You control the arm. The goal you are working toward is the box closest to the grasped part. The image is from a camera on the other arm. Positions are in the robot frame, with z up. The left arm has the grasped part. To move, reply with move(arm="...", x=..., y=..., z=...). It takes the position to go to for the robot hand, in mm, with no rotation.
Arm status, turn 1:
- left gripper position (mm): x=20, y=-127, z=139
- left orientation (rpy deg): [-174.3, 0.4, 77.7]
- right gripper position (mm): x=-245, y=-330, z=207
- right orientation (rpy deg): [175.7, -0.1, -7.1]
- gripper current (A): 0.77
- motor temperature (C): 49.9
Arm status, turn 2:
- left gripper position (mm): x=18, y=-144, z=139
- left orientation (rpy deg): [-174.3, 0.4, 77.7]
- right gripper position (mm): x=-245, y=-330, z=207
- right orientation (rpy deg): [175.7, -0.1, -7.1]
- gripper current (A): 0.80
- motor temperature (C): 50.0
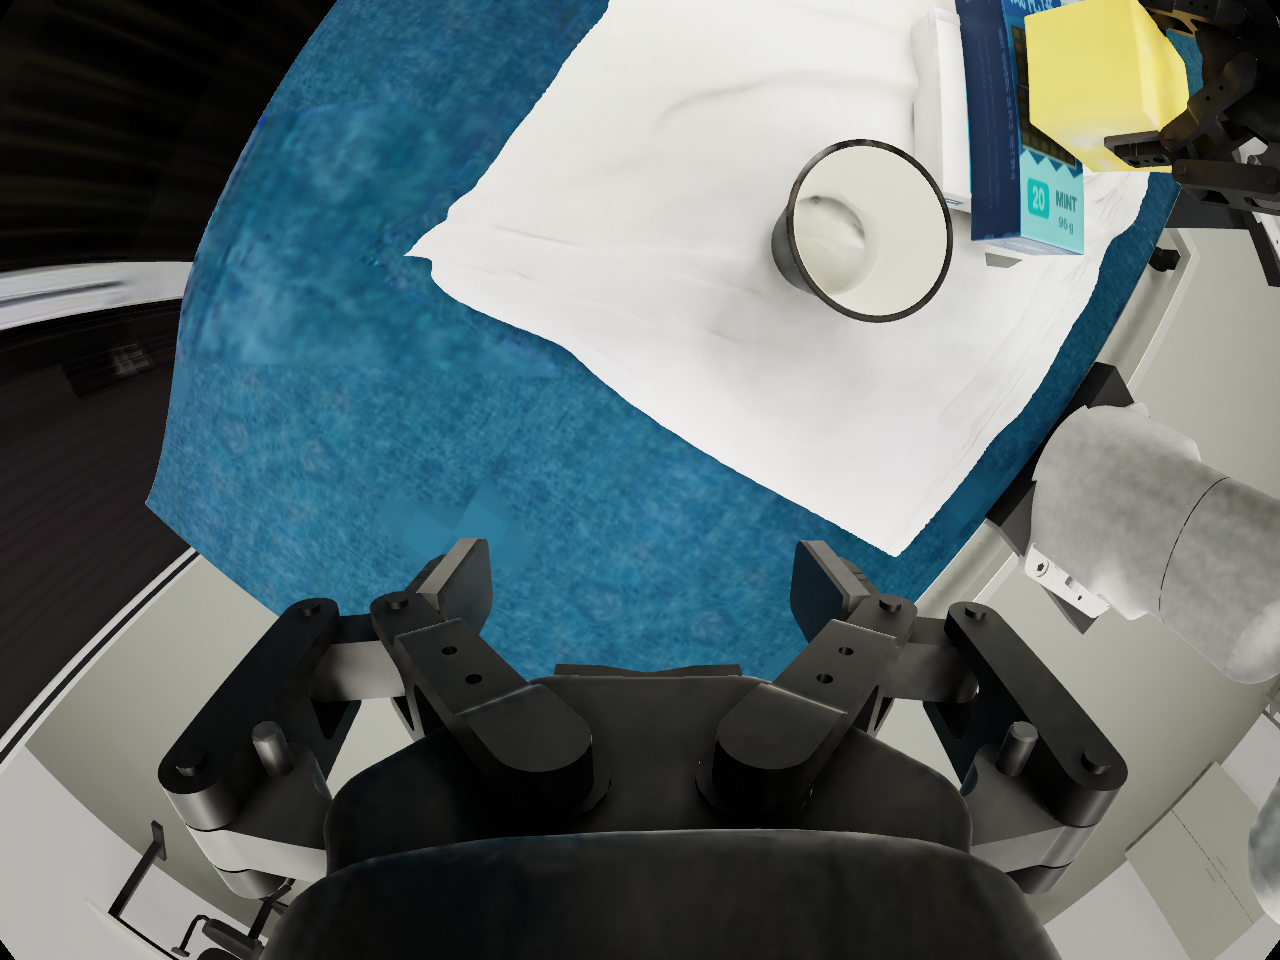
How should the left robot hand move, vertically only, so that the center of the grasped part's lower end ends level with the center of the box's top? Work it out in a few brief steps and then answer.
Now at x=18, y=-144, z=139
Move by x=0, y=0, z=-11
x: 18 + 0 = 18
y: -144 + 0 = -144
z: 139 - 11 = 128
So: move(arm="left", x=18, y=-144, z=128)

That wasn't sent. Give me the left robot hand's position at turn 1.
x=20, y=-127, z=139
